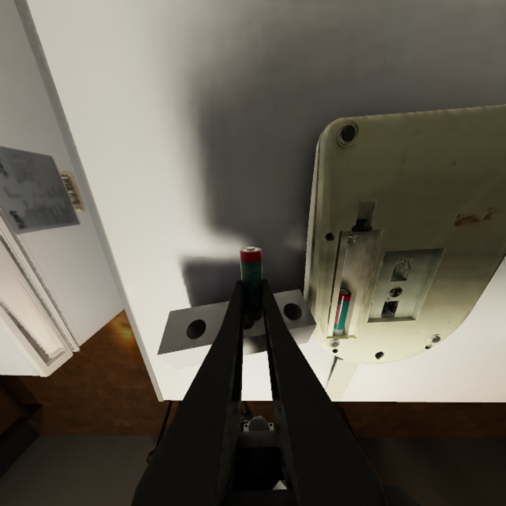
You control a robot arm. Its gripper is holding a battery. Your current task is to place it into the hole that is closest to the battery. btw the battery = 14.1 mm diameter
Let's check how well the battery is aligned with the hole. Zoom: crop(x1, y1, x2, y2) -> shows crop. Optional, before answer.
crop(180, 220, 330, 370)
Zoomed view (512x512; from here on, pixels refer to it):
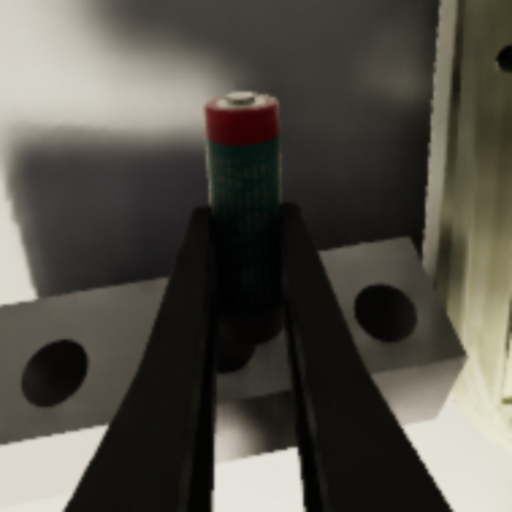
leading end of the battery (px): (252, 323)
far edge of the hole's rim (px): (221, 311)
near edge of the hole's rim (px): (228, 373)
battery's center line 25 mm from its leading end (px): (246, 218)
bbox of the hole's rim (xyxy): [193, 311, 256, 373]
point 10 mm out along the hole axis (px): (221, 321)
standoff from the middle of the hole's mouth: 21 mm
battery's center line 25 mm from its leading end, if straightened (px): (245, 256)
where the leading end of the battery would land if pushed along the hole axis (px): (255, 365)
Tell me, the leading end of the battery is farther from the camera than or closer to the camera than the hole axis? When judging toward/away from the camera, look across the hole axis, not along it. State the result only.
closer
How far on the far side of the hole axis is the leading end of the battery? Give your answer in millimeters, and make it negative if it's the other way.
-7
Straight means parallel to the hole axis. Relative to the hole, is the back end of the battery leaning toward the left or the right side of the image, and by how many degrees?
Toward the right side, 4 degrees
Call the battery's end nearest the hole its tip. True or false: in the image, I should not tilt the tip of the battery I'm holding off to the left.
True
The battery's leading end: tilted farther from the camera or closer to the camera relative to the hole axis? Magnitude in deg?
24° closer
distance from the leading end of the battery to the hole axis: 10 mm
